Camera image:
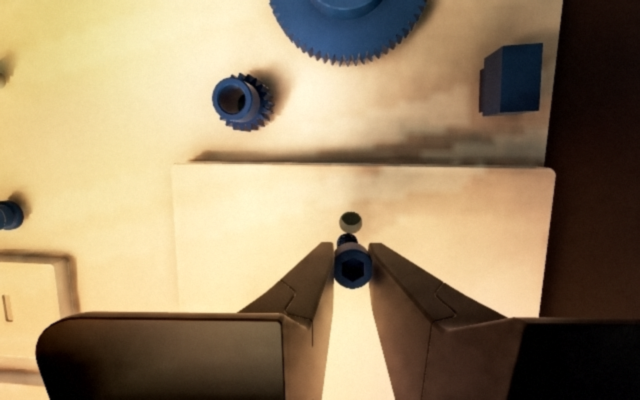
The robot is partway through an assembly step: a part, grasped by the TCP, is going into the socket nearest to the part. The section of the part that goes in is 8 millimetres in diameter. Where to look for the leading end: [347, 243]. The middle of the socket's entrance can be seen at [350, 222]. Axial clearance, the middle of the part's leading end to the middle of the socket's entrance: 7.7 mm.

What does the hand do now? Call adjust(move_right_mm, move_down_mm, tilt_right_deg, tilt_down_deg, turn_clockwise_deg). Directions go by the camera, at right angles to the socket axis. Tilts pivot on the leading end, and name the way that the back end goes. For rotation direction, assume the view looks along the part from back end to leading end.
adjust(1.1, -6.2, -5, 0, 0)
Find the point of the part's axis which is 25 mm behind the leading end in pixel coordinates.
[352, 265]
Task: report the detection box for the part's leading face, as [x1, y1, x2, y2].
[336, 232, 357, 253]
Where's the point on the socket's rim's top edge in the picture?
[350, 211]
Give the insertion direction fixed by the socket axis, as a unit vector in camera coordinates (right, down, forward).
[0.11, -0.16, 0.98]
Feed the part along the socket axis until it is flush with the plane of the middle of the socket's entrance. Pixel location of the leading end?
[347, 237]
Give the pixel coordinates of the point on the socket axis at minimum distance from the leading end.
[350, 227]
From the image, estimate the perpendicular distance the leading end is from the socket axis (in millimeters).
6.3 mm
